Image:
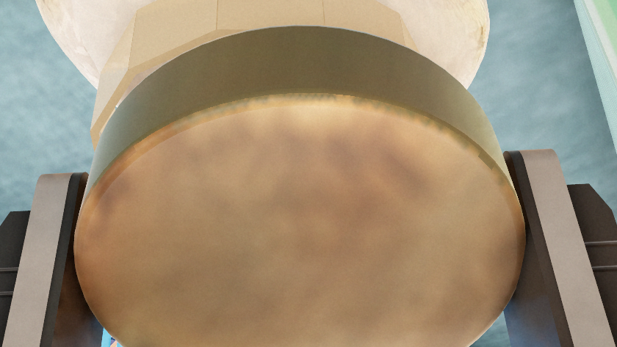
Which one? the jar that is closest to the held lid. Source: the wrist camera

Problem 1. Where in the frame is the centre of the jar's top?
(266, 164)
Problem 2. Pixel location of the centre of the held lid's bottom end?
(295, 201)
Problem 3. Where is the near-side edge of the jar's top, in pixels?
(259, 26)
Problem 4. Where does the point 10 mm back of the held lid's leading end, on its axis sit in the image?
(297, 244)
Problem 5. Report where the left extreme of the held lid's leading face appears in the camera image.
(95, 205)
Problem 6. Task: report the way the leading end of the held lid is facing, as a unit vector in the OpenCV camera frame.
[0.00, -0.68, 0.73]
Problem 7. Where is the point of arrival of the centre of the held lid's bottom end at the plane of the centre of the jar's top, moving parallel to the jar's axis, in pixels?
(294, 163)
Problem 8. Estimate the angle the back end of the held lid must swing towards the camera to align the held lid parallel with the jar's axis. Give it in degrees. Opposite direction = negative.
-9.0
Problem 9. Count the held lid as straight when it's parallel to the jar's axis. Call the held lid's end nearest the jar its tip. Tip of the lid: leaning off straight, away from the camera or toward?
Away
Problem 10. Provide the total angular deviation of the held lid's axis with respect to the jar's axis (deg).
9.0
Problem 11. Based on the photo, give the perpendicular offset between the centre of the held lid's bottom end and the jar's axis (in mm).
4.7
